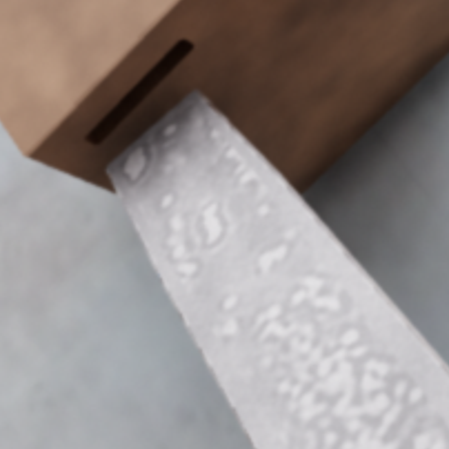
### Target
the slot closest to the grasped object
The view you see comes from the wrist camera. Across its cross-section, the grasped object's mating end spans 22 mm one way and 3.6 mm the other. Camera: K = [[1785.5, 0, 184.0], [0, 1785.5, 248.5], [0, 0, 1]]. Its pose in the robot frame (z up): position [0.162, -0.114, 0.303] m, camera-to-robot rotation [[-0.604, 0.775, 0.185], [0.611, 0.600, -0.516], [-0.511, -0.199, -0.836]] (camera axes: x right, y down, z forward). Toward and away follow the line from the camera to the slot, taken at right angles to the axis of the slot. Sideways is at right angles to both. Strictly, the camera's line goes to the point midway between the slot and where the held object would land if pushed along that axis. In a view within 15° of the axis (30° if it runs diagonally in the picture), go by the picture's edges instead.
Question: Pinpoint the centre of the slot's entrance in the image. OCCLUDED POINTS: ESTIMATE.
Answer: (139,92)
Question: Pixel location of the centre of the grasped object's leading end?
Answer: (155,133)
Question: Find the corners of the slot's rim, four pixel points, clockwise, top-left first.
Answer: (182,37), (196,45), (97,146), (82,139)
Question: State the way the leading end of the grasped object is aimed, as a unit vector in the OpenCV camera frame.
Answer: [-0.36, -0.54, 0.76]
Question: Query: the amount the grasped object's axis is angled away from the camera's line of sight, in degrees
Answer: 37 deg
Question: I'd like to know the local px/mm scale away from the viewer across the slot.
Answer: 3.6
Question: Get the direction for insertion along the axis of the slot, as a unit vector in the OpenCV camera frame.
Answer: [-0.51, -0.71, 0.48]
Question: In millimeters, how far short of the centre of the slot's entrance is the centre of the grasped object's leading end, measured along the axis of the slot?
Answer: 3.3 mm
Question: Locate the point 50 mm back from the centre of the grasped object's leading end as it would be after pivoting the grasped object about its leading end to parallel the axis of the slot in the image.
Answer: (329,367)
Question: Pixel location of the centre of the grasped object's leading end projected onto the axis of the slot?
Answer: (149,106)
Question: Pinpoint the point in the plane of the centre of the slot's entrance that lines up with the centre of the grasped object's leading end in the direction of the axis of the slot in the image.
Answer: (145,119)
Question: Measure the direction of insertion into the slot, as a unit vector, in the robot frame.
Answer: [-0.15, -0.99, 0.00]
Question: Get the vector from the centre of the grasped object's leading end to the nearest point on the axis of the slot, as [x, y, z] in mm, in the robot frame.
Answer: [-3.6, 0.6, 6.5]
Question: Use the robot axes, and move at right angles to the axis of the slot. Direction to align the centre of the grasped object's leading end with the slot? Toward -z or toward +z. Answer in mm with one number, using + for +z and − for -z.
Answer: +6.5
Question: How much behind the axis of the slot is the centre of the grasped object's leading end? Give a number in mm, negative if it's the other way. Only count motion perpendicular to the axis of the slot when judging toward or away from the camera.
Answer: +7.2
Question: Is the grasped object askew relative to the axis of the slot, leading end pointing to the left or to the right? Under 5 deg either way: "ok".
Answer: ok
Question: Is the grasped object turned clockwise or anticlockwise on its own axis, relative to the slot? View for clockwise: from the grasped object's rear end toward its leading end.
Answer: clockwise
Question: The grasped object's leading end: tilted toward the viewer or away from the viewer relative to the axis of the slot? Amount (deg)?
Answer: away, 21 deg
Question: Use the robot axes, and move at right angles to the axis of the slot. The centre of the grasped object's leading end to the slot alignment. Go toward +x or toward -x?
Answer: -x
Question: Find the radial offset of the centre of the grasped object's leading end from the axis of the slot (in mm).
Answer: 7.4 mm
